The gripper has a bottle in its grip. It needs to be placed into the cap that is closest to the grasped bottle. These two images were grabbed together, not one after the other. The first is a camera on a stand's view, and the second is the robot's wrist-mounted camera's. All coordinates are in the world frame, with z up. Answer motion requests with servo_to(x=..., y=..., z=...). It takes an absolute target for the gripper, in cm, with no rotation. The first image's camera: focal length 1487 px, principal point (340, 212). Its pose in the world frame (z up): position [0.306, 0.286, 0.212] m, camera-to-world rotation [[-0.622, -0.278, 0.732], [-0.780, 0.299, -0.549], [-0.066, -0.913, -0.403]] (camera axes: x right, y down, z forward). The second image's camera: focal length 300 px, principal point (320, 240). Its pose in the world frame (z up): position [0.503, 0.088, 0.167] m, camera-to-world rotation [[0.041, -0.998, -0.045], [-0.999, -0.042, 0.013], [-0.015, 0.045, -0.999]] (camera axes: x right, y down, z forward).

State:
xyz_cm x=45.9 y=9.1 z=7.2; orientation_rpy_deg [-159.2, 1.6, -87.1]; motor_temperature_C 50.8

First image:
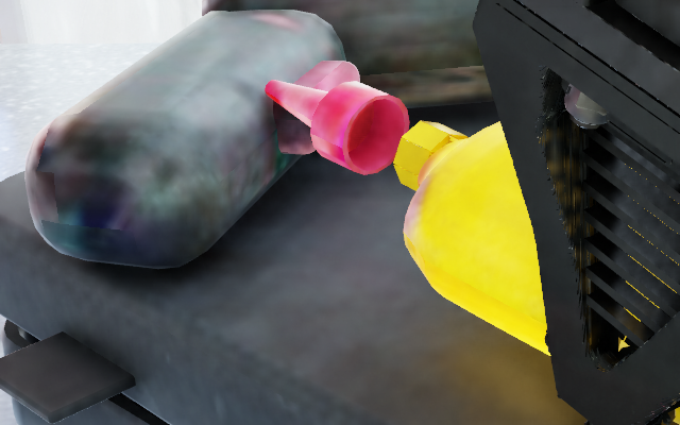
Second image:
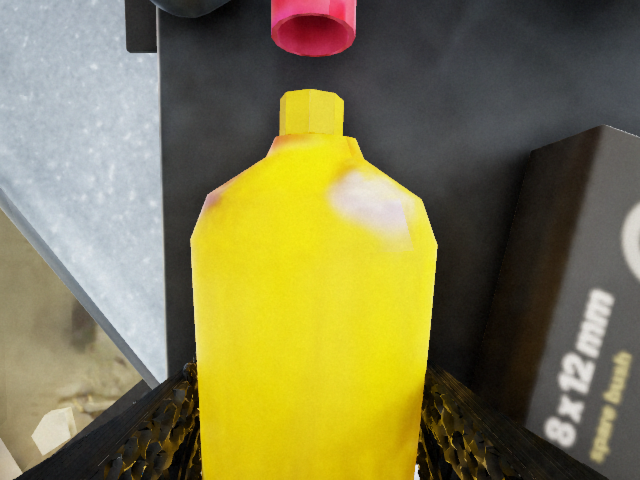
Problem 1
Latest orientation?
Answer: [-159.2, 1.6, -87.1]

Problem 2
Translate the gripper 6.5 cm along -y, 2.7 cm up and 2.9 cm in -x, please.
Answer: servo_to(x=43.0, y=2.6, z=9.9)

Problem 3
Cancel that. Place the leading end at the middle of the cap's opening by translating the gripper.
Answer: servo_to(x=47.4, y=9.1, z=7.3)
